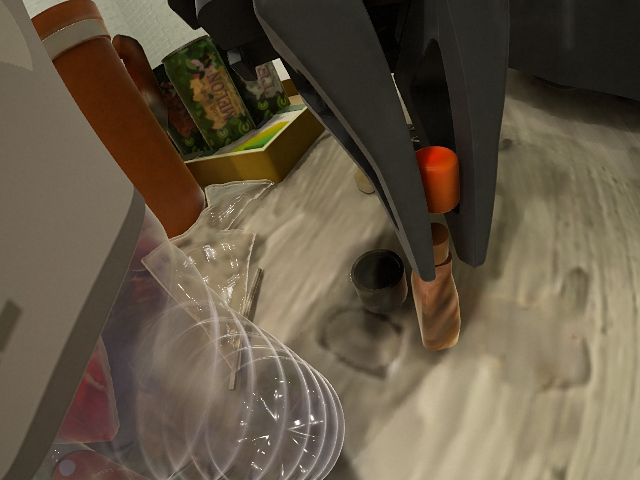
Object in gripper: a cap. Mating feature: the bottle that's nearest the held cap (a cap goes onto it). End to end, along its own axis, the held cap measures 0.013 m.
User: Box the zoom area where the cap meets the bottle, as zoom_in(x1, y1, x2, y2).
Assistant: zoom_in(360, 140, 510, 290)
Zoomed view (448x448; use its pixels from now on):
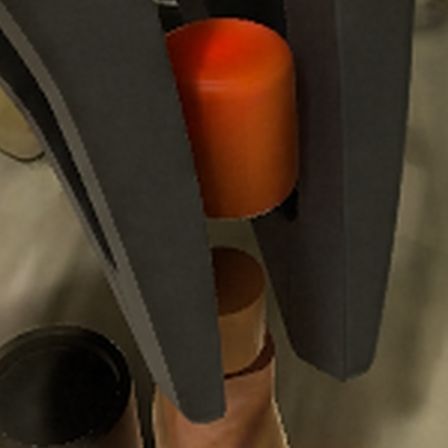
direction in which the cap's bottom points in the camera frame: [0.31, 0.69, 0.65]
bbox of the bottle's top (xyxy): [173, 246, 265, 315]
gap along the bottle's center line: 12 mm
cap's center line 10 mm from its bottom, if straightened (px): (221, 86)
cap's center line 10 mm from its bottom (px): (222, 83)
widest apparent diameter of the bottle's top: 92 px
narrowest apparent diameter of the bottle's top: 69 px
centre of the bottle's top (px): (219, 279)
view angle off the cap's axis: 52°
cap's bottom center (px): (229, 179)

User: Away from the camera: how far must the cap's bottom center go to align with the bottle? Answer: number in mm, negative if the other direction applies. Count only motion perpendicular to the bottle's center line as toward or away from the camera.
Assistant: -1

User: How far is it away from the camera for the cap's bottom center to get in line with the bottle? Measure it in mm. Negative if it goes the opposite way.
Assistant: -1
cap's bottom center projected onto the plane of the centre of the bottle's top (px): (234, 274)

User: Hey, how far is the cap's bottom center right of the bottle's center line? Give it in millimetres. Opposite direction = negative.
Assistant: 2
